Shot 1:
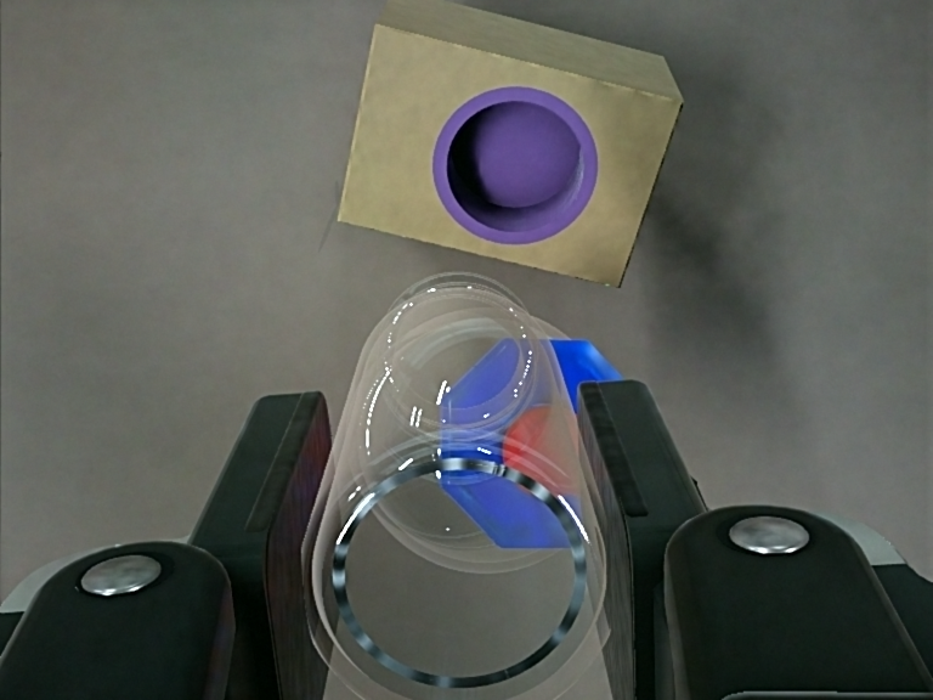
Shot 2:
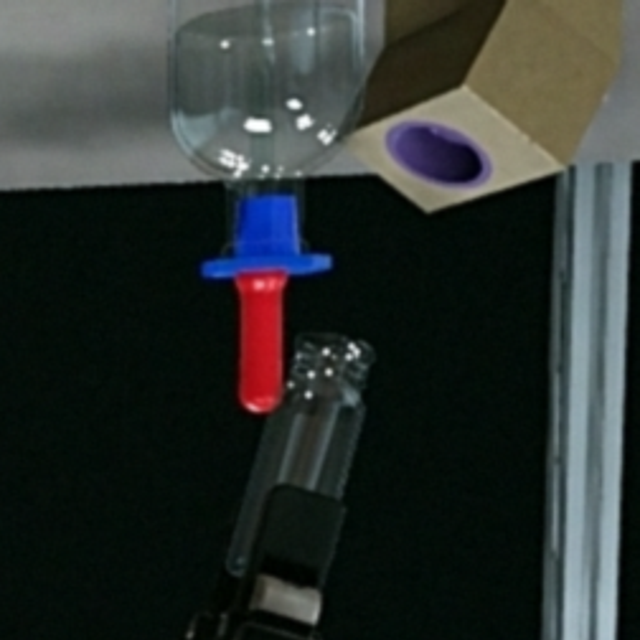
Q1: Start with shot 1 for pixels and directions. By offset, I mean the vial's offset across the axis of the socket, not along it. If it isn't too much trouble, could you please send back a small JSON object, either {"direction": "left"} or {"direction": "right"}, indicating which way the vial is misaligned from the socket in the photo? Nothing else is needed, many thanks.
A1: {"direction": "left"}

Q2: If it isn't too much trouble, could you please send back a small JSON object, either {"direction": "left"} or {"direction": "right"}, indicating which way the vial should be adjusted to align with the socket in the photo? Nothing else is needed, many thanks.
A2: {"direction": "right"}

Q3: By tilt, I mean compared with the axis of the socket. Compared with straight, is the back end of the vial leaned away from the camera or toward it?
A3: Toward the camera

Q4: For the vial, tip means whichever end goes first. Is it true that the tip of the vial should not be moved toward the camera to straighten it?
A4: No

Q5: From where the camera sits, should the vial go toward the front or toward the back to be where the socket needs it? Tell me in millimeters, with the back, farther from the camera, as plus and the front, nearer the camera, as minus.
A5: -2.4 mm

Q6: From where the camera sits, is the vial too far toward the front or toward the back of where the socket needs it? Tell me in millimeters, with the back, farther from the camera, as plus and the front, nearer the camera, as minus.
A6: +2.4 mm

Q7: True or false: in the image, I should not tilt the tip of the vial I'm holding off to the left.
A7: True

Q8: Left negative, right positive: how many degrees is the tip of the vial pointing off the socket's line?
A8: -2°

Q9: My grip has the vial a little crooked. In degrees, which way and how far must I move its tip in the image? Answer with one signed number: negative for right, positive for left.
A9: -2°
